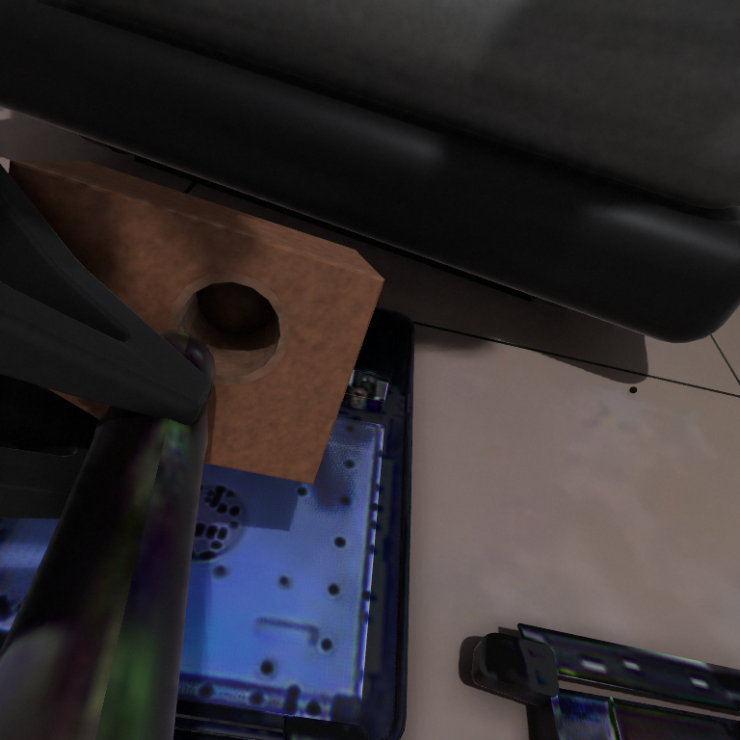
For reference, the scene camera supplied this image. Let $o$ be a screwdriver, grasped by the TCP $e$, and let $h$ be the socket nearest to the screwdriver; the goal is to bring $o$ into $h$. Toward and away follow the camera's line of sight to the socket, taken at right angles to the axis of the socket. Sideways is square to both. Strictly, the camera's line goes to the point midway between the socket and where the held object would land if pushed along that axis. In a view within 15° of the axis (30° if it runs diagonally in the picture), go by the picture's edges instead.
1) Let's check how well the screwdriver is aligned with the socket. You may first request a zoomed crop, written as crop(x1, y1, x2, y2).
crop(0, 220, 370, 590)
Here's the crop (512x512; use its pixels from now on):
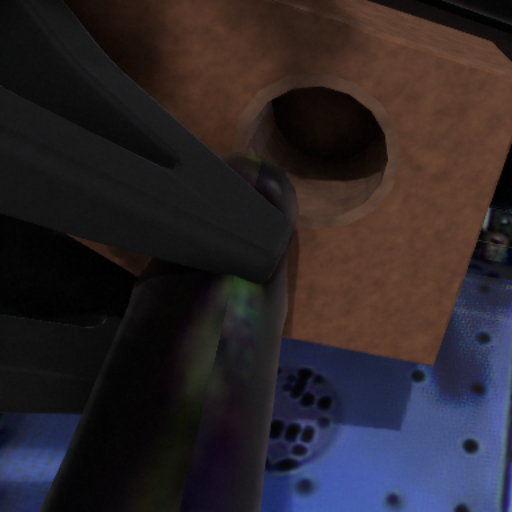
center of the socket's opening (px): (318, 154)
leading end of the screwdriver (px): (238, 205)
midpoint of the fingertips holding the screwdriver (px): (251, 318)
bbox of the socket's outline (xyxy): [245, 86, 388, 218]
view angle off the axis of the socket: 18 degrees
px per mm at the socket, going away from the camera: 5.6
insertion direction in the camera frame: [-0.17, -0.36, 0.92]
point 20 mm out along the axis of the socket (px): (308, 194)
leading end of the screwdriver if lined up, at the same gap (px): (314, 169)
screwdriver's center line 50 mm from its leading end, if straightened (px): (148, 389)
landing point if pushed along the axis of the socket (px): (246, 188)
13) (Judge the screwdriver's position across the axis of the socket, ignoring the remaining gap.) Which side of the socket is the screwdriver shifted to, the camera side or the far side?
The far side, 10 mm.
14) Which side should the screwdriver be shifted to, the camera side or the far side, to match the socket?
The camera side, 10 mm.
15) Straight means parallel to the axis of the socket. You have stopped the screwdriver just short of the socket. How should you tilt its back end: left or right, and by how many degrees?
Left, 4°
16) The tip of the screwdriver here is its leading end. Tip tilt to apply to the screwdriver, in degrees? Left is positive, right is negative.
-4°
